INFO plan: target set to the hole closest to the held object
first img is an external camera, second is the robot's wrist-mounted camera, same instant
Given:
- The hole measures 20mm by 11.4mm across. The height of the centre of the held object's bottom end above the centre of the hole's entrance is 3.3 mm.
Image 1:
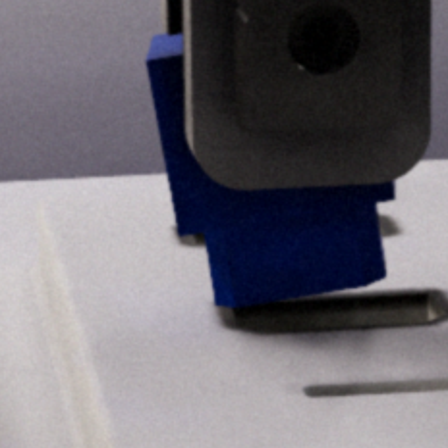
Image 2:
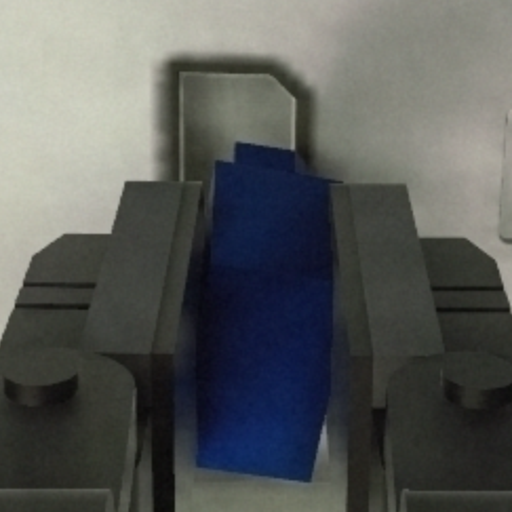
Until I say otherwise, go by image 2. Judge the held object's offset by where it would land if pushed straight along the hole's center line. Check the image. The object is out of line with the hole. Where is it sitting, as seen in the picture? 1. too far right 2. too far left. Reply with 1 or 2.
1

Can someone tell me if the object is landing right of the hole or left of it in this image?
It's landing right of it.

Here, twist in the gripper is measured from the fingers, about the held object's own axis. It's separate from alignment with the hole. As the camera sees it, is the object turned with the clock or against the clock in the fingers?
with

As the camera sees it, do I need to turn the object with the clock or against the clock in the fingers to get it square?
against

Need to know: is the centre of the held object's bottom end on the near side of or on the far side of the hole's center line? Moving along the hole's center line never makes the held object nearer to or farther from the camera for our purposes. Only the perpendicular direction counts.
Far side

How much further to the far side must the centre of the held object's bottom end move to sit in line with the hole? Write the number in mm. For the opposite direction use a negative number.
-3.9

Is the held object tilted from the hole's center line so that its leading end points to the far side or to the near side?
Near side

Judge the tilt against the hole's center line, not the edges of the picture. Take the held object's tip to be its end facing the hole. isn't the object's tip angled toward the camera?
yes

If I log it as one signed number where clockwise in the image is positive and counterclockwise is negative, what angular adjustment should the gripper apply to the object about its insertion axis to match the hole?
-9°

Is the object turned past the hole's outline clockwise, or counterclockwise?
clockwise

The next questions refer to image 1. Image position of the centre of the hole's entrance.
(337, 311)

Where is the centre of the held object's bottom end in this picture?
(300, 287)

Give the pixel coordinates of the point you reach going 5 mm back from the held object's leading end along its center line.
(292, 238)

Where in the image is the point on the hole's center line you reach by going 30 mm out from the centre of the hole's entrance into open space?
(333, 7)

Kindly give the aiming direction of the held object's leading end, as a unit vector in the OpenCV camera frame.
[0.19, 0.94, 0.29]

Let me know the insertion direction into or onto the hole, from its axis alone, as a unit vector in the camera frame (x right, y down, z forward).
[0.04, 0.96, 0.27]

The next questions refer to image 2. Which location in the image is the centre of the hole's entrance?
(237, 170)

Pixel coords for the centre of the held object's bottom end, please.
(260, 220)

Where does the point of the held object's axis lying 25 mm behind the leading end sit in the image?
(261, 372)

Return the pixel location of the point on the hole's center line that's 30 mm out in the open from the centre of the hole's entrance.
(229, 299)

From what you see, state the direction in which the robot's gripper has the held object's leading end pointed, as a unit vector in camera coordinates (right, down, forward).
[-0.04, -0.46, 0.89]

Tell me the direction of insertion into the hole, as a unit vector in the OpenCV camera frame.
[-0.03, -0.32, 0.95]

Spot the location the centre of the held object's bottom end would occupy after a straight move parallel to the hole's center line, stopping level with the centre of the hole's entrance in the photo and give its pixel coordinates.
(260, 208)

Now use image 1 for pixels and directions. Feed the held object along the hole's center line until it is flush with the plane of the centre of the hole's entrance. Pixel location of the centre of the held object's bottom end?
(301, 319)

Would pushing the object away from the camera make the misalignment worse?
No

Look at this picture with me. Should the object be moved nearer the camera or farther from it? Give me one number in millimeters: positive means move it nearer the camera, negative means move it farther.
-3.0 mm
